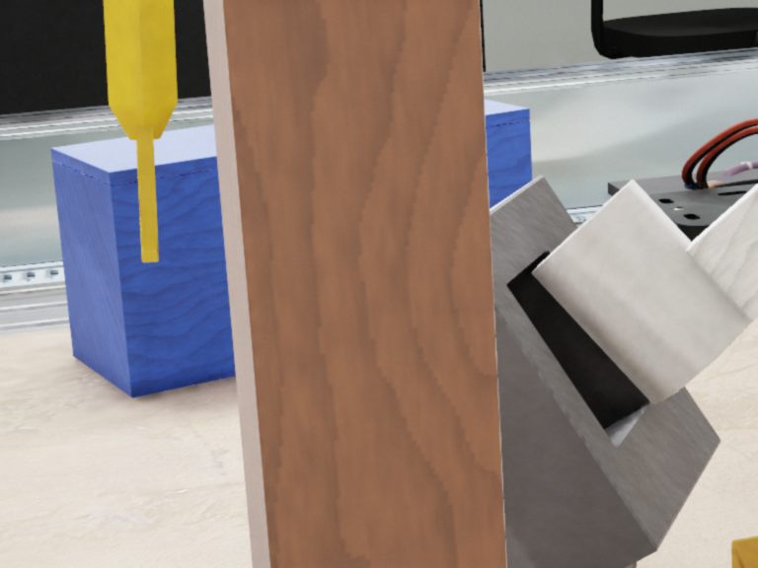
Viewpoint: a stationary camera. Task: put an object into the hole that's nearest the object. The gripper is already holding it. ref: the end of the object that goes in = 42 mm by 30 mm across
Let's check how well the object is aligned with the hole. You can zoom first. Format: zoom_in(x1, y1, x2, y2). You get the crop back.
zoom_in(398, 200, 758, 560)
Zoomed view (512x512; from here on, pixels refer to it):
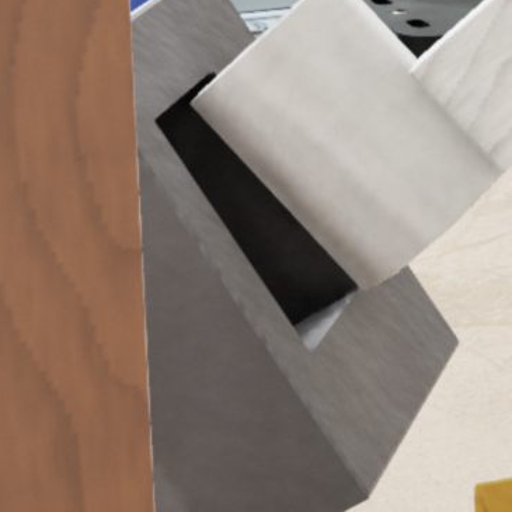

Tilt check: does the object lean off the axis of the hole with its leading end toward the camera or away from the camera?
Toward

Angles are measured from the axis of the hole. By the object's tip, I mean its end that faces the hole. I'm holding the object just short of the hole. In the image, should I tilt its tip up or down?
Up

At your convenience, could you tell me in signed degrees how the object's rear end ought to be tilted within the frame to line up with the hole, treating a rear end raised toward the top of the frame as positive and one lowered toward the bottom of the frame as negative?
-10°

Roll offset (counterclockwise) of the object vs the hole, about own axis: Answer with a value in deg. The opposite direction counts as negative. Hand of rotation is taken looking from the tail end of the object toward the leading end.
+1

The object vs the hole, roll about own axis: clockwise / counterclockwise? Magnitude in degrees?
Counterclockwise, 1 deg
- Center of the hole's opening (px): [260, 207]
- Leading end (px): [282, 188]
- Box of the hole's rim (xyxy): [154, 70, 359, 353]
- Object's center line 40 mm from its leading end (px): [463, 29]
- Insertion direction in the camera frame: [-0.74, 0.50, 0.45]
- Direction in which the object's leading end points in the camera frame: [-0.68, 0.65, 0.35]
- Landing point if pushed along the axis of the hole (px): [257, 203]
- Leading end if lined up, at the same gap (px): [285, 191]
